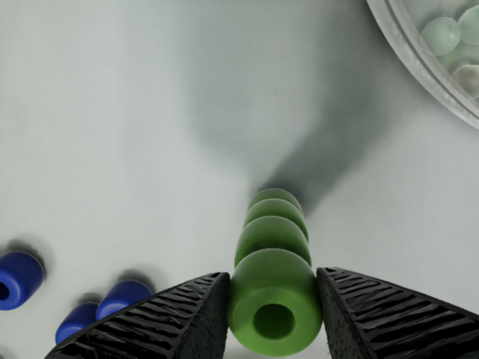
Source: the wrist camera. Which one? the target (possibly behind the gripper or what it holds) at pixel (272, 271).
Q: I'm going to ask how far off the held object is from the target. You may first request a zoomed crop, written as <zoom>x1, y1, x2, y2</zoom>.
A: <zoom>190, 199, 350, 359</zoom>
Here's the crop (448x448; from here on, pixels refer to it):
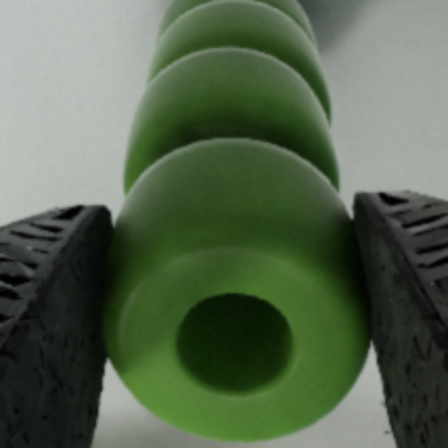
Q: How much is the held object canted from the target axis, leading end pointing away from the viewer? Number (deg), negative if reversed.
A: 0
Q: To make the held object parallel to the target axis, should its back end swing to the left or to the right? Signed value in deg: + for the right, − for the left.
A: 1
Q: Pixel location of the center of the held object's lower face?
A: (233, 231)
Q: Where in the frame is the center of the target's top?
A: (231, 203)
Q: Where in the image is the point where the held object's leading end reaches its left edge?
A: (121, 233)
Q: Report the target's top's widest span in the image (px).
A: 210 px
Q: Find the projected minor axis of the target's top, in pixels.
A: 180 px
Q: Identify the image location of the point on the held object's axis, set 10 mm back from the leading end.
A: (234, 286)
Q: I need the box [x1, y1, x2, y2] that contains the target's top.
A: [127, 109, 337, 291]
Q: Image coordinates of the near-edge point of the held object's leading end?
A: (228, 131)
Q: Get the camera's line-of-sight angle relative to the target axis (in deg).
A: 33 deg
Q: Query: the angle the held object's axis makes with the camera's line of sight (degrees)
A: 34 deg
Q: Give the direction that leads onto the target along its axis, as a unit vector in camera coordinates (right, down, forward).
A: [0.06, -0.30, 0.95]
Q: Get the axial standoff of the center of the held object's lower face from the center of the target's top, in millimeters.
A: 6.3 mm
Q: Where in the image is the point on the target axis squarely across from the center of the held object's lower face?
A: (233, 233)
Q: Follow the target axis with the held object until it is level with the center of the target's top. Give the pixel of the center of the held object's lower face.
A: (231, 201)
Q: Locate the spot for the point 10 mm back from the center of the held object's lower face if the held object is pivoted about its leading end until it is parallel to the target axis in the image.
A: (235, 286)
